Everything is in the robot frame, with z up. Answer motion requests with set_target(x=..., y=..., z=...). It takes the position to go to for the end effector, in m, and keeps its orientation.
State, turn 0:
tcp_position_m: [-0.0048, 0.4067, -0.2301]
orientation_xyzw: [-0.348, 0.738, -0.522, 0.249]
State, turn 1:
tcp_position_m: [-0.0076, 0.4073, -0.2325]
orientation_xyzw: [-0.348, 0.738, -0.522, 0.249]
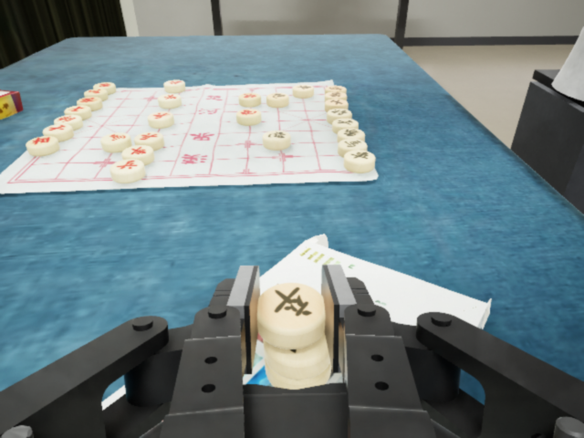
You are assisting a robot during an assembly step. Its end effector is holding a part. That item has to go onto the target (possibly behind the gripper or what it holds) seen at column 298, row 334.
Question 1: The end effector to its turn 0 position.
set_target(x=-0.0048, y=0.4067, z=-0.2301)

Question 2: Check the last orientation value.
[-0.348, 0.738, -0.522, 0.249]

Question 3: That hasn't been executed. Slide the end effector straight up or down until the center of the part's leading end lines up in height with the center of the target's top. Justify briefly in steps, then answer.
Now at [-0.0076, 0.4073, -0.2325]
Move by [0.0000, 0.0000, -0.0022]
x: -0.0076 + 0.0000 = -0.0076
y: 0.4073 + 0.0000 = 0.4073
z: -0.2325 - 0.0022 = -0.2347
Answer: set_target(x=-0.0076, y=0.4073, z=-0.2347)

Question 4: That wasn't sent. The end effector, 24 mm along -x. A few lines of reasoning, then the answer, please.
Now at [-0.0076, 0.4073, -0.2325]
Move by [-0.0240, 0.0000, 0.0000]
x: -0.0076 - 0.0240 = -0.0316
y: 0.4073 + 0.0000 = 0.4073
z: -0.2325 + 0.0000 = -0.2325
Answer: set_target(x=-0.0316, y=0.4073, z=-0.2325)
